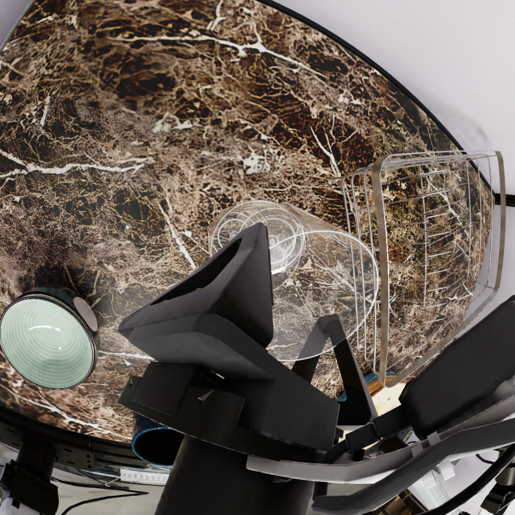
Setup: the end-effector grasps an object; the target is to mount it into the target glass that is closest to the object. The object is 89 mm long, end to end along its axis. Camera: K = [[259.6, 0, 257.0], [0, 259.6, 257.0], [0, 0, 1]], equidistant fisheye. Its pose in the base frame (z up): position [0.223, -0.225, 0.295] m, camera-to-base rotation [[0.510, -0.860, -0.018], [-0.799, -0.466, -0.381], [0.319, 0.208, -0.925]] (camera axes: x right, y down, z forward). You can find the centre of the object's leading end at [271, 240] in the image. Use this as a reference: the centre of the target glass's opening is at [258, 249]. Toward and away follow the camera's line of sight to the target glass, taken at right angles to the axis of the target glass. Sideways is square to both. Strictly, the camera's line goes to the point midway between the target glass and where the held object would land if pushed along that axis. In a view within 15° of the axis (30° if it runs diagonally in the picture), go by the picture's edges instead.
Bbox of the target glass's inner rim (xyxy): [212, 202, 300, 293]
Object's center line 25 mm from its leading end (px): [279, 253]
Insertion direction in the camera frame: [-0.32, -0.21, 0.92]
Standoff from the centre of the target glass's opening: 13.3 mm
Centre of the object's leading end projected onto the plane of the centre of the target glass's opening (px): [265, 238]
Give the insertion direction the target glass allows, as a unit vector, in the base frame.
[0.00, 0.00, -1.00]
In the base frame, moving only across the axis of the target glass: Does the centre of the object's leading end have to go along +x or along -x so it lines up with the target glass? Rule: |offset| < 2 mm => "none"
-x
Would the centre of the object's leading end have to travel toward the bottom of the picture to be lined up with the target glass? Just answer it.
Yes
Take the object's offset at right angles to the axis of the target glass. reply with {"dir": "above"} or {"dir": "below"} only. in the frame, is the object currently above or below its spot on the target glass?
{"dir": "above"}
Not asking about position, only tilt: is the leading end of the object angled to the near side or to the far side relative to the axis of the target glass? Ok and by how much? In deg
1° to the far side
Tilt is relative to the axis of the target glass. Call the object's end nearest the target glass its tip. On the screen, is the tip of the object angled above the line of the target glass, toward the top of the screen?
Yes
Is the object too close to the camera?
No.
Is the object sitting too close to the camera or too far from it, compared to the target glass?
Too far
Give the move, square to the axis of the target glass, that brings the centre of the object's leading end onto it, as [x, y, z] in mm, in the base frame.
[-11.0, 0.3, 0.0]
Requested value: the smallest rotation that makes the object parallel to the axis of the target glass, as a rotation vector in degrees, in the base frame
[-1, 15, 0]
